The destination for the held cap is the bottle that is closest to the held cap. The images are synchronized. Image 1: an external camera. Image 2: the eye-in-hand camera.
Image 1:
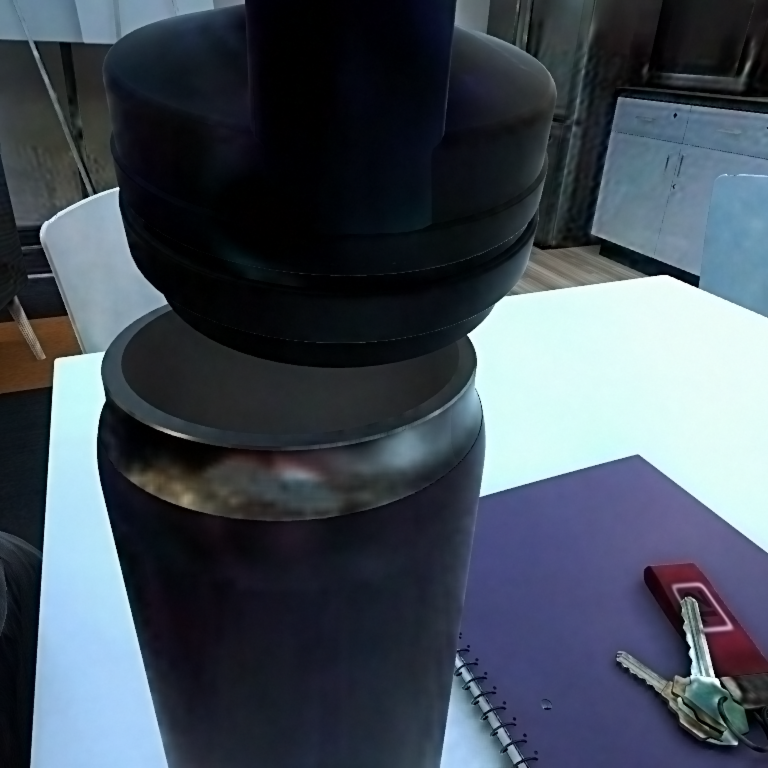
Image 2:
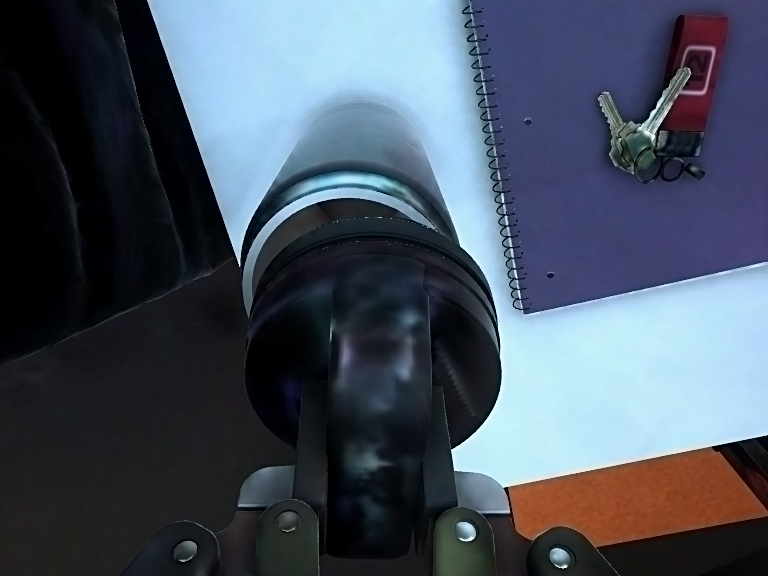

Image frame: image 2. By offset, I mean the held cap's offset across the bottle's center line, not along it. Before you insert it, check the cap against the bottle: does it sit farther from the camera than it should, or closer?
Closer

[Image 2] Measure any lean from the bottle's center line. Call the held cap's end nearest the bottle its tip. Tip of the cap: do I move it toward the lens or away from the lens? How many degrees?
Away from the lens, 13°

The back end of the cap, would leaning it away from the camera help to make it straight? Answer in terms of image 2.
No

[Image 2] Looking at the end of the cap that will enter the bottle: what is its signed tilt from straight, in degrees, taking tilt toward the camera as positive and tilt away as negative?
13°

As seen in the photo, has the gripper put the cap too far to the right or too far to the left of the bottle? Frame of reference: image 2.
It has put it too far to the right.

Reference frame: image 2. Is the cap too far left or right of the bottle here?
right
